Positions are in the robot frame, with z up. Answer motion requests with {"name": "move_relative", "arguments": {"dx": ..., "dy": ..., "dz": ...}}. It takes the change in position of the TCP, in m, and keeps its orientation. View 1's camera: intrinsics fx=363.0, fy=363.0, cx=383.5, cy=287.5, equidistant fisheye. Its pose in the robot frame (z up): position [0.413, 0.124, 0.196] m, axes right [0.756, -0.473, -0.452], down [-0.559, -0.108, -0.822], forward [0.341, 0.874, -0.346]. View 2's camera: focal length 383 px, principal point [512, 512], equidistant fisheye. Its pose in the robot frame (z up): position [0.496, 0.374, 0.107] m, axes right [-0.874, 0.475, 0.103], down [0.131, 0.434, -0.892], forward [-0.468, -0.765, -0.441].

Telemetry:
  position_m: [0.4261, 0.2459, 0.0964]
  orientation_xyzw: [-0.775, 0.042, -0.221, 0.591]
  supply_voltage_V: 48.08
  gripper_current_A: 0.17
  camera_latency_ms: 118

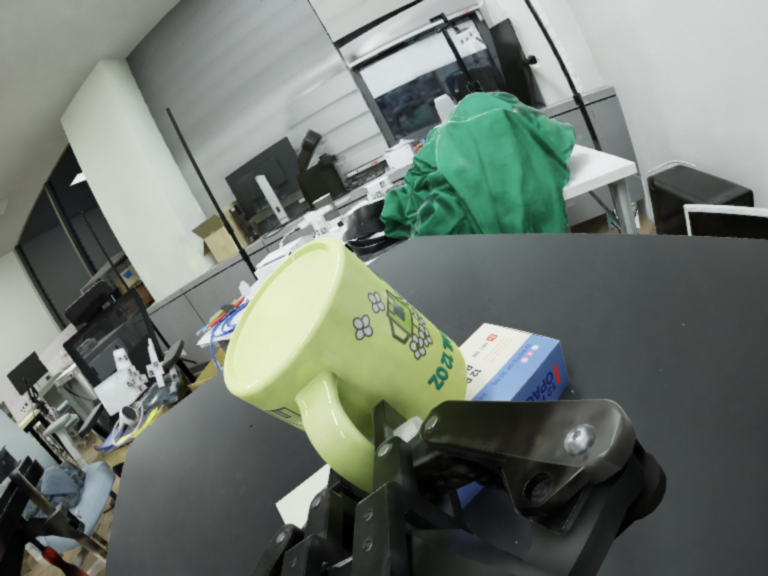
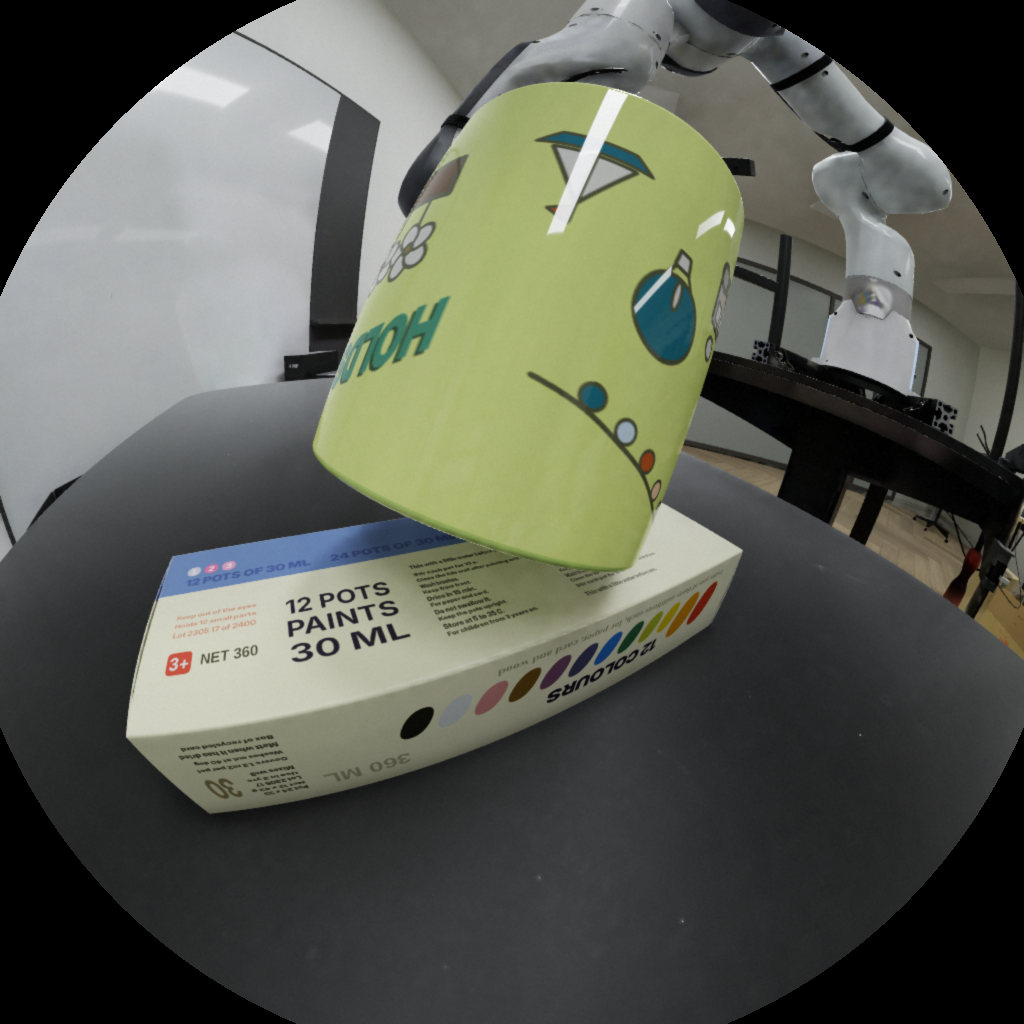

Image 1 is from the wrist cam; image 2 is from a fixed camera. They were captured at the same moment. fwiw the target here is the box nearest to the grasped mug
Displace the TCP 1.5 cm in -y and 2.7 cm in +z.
{"name": "move_relative", "arguments": {"dx": 0.0000, "dy": -0.0150, "dz": 0.0270}}

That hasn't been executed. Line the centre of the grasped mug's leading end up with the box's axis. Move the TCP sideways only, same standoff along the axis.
{"name": "move_relative", "arguments": {"dx": -0.0051, "dy": -0.0051, "dz": 0.0000}}
